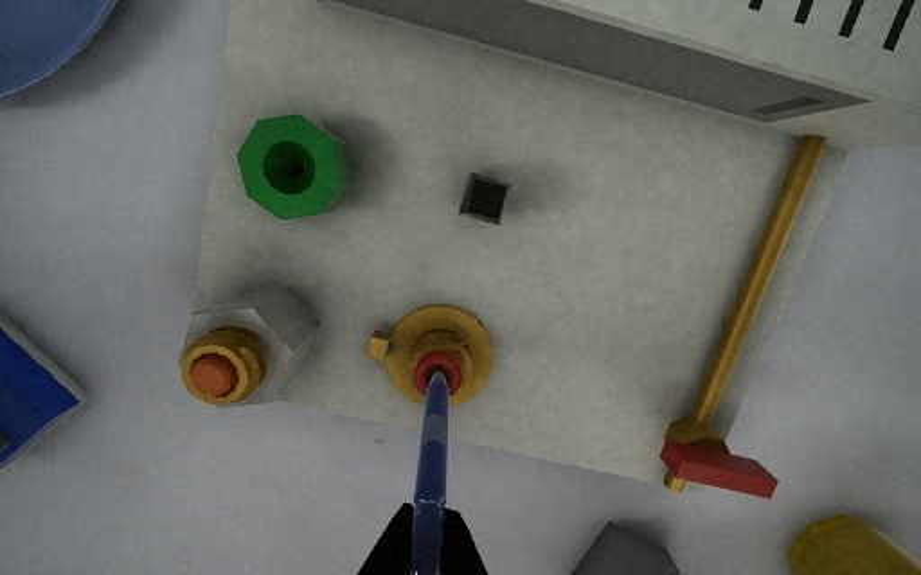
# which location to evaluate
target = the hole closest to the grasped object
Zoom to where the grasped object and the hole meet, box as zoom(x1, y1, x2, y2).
zoom(350, 280, 530, 460)
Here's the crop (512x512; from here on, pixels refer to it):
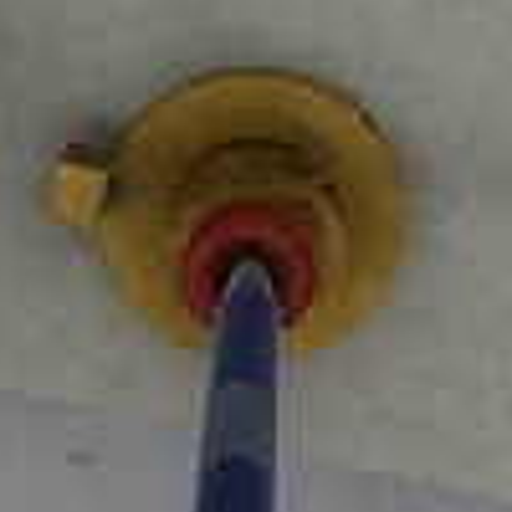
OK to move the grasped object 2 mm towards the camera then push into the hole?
No. That move goes the wrong way. Swing the grasped object's rear end 6° towards the camera, pivoting on its leading end. Shift the grasped object 2 mm away from the camera. Then push it straight in.
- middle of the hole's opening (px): [247, 279]
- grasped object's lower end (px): [251, 271]
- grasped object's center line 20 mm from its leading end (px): [244, 363]
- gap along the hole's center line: 2 mm
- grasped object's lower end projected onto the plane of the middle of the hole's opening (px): [251, 265]
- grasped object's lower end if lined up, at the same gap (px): [246, 285]
